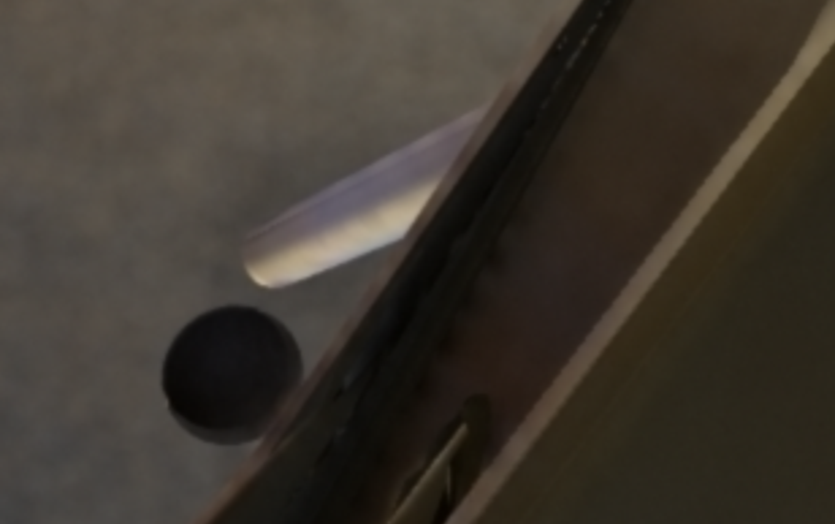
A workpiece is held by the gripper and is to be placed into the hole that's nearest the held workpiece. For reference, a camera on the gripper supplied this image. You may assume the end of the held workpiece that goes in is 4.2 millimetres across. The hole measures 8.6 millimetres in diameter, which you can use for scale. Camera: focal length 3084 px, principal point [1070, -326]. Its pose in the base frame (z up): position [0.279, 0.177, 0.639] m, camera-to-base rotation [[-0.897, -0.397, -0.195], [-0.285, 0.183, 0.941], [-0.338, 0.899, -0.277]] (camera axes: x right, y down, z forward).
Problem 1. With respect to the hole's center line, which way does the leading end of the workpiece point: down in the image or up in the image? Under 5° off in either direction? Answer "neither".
Down
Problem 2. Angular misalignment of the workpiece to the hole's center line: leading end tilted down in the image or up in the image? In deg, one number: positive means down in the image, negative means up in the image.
+6.7
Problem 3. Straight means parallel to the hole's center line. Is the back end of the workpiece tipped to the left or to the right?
right
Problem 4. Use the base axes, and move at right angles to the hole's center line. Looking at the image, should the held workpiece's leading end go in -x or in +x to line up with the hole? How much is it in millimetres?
-x, 1.1 mm
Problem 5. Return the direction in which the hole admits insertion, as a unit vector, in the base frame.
[0.00, 1.00, 0.00]
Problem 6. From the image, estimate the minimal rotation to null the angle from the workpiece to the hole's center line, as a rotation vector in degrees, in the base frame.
[-11, 0, 9]
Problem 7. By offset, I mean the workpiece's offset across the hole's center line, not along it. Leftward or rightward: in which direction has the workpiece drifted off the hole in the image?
Rightward
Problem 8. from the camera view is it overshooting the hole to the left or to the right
to the right
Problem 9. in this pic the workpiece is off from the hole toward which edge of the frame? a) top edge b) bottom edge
a
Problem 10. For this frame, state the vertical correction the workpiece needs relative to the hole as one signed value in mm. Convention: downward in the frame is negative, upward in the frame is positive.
-7.5 mm
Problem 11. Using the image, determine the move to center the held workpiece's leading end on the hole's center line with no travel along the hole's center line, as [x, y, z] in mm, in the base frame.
[-1.1, 0.0, 7.6]
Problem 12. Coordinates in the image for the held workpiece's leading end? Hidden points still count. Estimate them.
[276, 252]
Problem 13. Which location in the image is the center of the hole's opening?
[232, 375]
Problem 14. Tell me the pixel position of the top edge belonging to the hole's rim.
[236, 304]
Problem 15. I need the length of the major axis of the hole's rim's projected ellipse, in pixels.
145 px
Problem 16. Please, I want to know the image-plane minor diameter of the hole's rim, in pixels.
136 px
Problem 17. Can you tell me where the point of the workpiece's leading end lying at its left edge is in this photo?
[242, 251]
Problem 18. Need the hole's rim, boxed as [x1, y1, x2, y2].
[161, 305, 303, 445]
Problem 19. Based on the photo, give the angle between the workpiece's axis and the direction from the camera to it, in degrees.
16.4°
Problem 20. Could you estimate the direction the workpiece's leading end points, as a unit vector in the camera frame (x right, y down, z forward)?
[-0.48, 0.28, 0.83]
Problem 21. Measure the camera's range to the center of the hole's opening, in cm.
20.6 cm
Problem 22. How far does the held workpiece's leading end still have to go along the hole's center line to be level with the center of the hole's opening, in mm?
Hard to tell when looking along the axis: about 7 to 28 mm. A side view would settle it.
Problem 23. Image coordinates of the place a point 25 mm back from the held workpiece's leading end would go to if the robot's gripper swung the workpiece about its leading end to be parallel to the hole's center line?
[296, 249]
